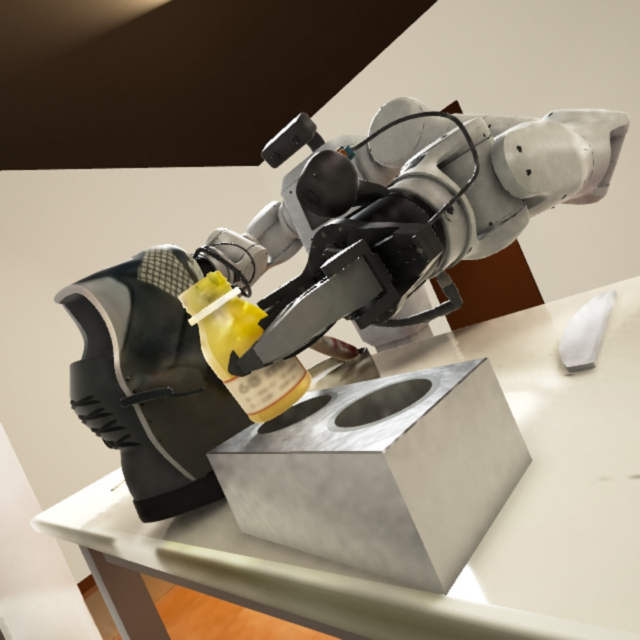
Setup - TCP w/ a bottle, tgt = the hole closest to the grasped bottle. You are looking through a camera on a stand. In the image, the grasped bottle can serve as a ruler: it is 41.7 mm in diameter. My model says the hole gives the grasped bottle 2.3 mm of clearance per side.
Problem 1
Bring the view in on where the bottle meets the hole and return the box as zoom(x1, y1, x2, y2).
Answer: zoom(140, 240, 390, 490)
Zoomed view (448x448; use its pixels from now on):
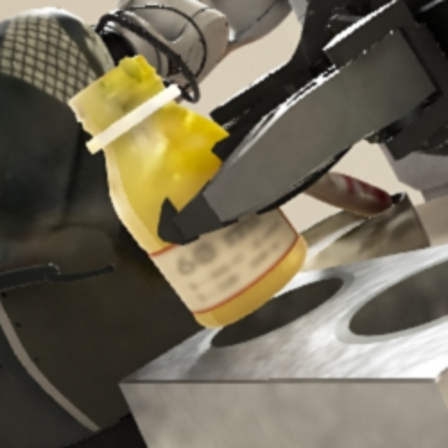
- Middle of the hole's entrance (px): [277, 310]
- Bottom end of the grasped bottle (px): [258, 288]
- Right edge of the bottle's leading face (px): [309, 251]
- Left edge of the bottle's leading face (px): [206, 326]
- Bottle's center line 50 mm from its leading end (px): [165, 160]
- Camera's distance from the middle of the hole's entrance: 24.1 cm
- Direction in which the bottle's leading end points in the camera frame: [0.56, 0.81, 0.16]
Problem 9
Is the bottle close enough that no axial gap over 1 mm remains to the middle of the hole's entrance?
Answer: No
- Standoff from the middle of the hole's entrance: 9.2 mm
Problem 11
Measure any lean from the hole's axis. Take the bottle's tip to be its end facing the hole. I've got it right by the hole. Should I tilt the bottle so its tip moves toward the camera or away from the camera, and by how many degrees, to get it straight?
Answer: Tip toward the camera, 6°
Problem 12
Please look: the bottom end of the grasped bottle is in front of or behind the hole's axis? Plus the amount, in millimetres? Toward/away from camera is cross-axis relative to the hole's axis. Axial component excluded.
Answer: Unclear from this view: probably between 6.0 mm in front and 6.0 mm behind. I'd look again from closer, or from another side.
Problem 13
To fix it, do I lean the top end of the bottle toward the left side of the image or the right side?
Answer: Right side
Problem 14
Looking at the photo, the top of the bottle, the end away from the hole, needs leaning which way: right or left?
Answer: right
